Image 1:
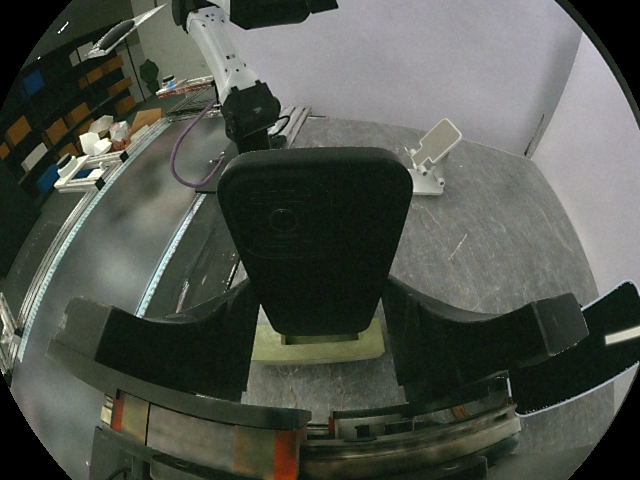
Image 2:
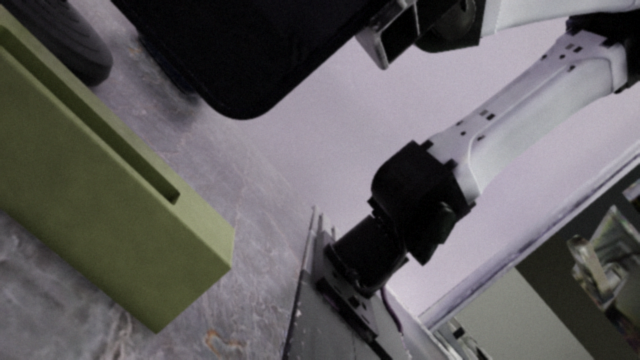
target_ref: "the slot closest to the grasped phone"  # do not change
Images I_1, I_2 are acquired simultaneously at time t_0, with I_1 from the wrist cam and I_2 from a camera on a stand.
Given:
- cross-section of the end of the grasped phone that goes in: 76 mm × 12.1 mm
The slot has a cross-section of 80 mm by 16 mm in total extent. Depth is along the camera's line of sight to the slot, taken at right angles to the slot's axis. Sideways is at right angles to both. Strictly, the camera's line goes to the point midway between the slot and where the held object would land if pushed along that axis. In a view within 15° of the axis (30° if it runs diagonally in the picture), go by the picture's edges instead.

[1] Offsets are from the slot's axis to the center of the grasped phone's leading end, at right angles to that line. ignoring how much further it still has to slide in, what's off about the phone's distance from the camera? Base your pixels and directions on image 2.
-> it's too far

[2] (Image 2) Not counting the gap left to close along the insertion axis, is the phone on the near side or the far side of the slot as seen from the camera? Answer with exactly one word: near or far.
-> far

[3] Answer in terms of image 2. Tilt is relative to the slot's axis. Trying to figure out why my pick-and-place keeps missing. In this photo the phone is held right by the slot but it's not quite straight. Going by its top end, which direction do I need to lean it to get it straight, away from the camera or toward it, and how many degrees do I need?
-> Away from the camera, 7°
